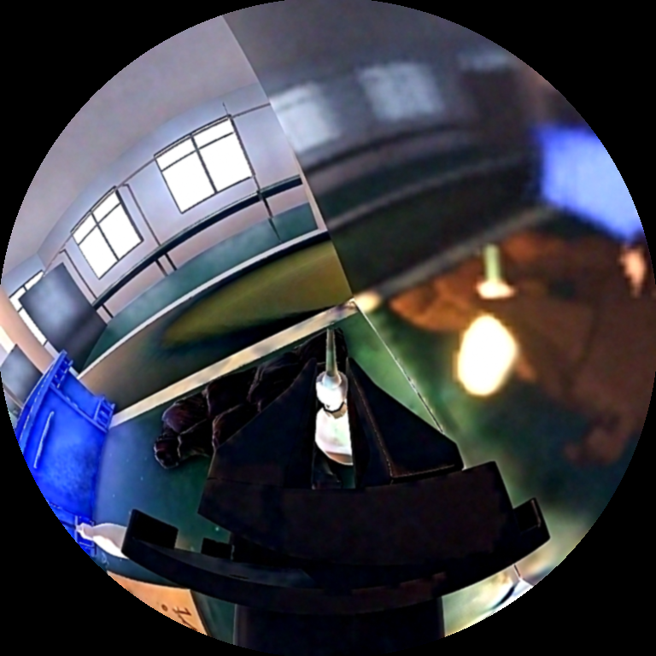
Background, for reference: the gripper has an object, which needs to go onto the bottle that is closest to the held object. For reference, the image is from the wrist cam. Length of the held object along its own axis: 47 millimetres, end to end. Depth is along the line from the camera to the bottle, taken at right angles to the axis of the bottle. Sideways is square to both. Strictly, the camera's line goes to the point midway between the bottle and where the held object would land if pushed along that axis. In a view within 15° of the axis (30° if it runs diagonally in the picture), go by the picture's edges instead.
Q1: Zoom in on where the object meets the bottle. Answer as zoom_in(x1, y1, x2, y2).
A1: zoom_in(260, 330, 360, 430)
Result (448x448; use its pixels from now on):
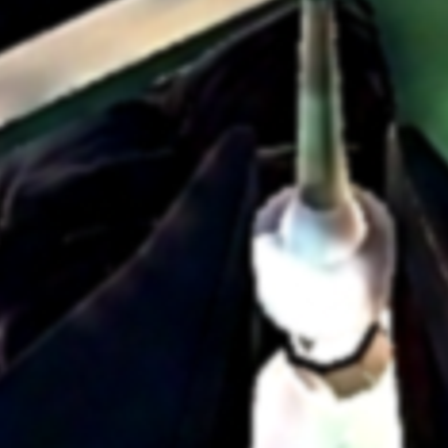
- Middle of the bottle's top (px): (328, 327)
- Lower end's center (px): (324, 281)
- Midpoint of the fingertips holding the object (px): (321, 165)
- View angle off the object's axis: 30°
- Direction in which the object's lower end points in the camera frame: [0.03, 0.72, 0.69]
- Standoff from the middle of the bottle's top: 0.23 cm
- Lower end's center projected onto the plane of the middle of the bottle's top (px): (329, 291)
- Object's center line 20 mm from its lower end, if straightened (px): (272, 186)

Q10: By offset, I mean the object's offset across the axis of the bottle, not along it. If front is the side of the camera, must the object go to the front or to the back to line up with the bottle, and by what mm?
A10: To the front, 4.3 mm.

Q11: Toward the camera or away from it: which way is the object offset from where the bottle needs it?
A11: Away

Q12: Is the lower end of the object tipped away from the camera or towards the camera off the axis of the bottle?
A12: Away

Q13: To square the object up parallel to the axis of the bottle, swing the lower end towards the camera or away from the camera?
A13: Towards

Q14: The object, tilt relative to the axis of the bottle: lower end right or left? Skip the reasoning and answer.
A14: Left
